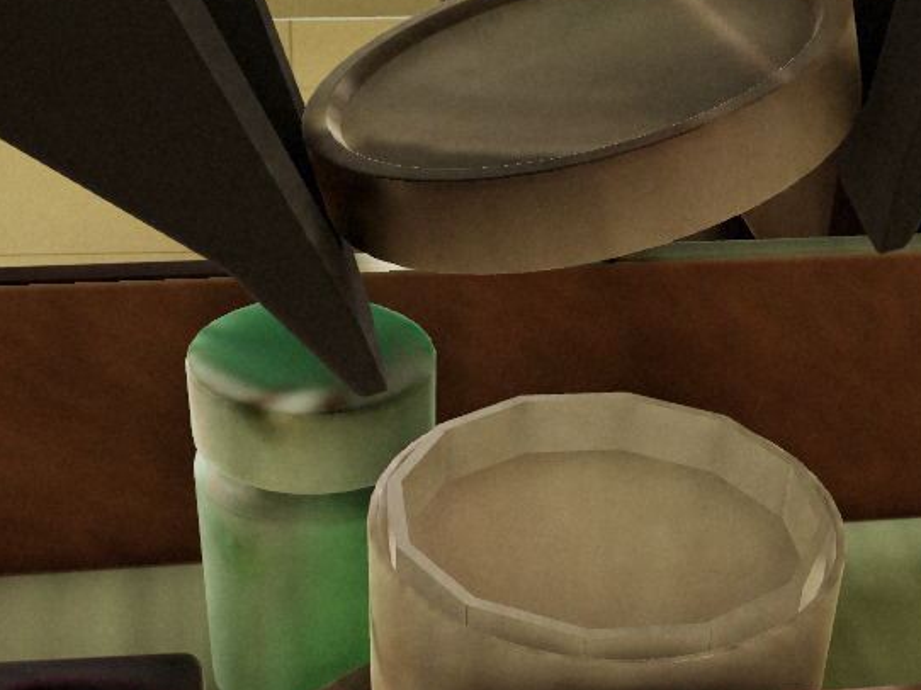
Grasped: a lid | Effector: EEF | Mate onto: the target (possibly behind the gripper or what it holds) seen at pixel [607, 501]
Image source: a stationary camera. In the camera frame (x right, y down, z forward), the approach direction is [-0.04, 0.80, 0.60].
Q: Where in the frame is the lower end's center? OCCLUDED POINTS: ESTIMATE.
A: [588, 139]
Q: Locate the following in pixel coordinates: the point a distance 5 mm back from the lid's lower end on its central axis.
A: [578, 90]
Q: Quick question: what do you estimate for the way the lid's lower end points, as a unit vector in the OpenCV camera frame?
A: [0.22, 0.77, 0.60]
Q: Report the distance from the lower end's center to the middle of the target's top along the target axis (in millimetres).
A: 34.9 mm
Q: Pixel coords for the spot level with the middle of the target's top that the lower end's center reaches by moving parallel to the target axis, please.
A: [570, 444]
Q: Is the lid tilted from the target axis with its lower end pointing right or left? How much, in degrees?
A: Right, 15°
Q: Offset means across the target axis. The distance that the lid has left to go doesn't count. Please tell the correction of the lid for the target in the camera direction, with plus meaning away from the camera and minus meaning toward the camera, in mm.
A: -10.8 mm
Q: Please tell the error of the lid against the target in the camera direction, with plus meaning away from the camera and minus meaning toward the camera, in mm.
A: +10.8 mm
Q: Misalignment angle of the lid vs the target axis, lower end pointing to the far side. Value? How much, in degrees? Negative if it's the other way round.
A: 2
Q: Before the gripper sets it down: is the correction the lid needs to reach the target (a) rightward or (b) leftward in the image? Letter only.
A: a
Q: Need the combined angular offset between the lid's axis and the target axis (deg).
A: 15°
